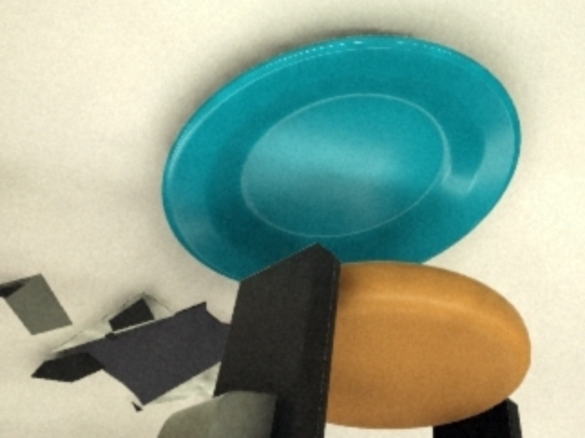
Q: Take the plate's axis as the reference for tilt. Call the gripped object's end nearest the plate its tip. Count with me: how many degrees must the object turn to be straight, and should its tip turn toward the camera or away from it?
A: 4 degrees, toward the camera.
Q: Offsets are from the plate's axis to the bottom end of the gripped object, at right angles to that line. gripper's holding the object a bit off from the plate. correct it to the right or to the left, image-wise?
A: to the right
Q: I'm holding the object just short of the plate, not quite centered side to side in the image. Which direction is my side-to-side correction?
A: Rightward.
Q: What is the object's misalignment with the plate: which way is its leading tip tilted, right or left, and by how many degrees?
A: Right, 14 degrees
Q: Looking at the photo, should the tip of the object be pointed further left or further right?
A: It should be pointed further left.
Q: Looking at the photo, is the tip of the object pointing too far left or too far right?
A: It's pointing too far right.
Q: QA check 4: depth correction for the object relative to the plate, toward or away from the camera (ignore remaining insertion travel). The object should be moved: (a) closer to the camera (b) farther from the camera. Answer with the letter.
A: a
